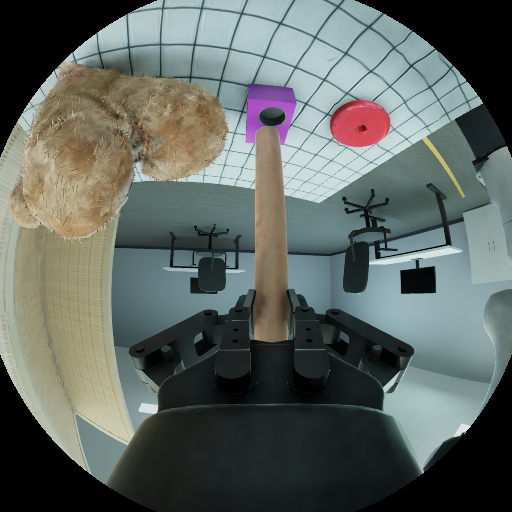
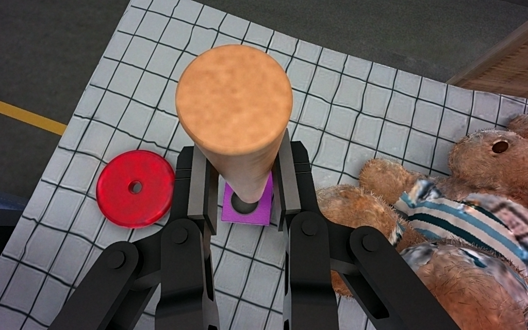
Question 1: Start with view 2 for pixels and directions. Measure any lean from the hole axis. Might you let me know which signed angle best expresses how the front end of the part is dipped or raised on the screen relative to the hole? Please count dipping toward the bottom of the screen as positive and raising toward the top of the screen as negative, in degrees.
-2.8°
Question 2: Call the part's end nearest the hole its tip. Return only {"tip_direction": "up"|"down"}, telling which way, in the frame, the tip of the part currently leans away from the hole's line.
{"tip_direction": "up"}
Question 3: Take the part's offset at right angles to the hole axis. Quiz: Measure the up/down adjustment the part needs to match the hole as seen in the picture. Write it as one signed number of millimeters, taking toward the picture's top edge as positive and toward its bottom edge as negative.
-8 mm
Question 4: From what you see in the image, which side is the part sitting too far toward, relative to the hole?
The right
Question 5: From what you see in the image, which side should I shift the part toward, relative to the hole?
The left
